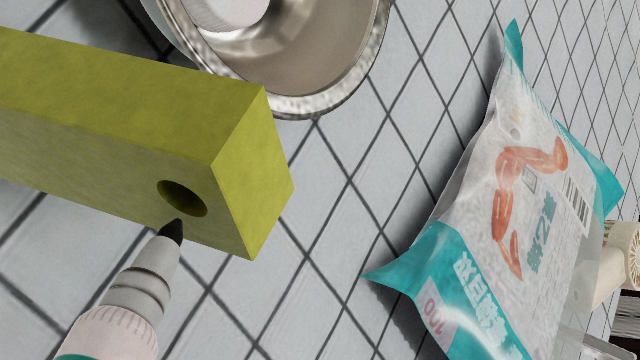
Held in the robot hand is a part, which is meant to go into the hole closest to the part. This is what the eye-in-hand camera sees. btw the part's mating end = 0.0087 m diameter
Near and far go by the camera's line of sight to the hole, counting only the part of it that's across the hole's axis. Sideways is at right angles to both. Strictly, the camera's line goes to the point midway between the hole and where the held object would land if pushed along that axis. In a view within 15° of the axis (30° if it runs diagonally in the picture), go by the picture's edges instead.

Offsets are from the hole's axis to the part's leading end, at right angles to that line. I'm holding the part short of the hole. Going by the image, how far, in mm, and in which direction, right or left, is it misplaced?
2 mm, right
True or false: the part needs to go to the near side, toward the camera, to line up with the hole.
True
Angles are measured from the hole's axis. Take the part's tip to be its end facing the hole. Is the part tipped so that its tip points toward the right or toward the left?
Its tip points toward the left.
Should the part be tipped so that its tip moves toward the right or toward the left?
Its tip should move toward the right.
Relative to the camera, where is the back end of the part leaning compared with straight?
Toward the camera
